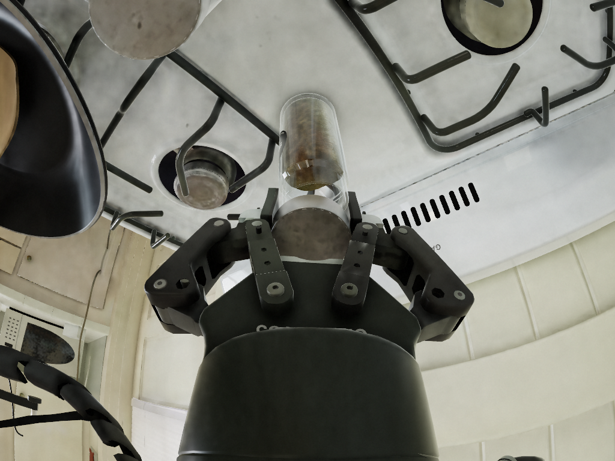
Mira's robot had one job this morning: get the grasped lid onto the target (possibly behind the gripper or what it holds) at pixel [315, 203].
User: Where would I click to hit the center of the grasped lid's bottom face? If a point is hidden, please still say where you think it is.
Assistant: [310, 228]

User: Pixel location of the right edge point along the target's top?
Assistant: [349, 201]

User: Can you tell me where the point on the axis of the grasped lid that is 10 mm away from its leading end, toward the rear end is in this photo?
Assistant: [310, 238]

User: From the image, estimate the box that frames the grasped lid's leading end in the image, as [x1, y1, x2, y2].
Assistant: [272, 194, 349, 257]

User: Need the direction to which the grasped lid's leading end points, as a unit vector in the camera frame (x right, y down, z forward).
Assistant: [0.02, -0.57, 0.82]

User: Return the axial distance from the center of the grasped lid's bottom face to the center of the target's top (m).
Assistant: 0.0114

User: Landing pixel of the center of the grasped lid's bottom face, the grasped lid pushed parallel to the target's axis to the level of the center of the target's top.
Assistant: [309, 212]

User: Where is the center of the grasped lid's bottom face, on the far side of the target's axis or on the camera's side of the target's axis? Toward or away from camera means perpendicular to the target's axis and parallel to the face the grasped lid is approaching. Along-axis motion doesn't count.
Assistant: Far side

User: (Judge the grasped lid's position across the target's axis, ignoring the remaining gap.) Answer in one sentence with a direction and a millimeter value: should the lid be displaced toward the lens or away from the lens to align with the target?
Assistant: It should be displaced 7.9 mm toward the lens.

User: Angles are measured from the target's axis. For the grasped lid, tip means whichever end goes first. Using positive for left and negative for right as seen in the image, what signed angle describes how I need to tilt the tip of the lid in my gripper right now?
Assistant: 2°

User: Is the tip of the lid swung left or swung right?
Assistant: It's swung right.

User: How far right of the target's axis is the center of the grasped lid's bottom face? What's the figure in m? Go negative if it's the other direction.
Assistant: -0.0039

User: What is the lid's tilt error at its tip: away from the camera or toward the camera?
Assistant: The tip is off by 23° away from the camera.
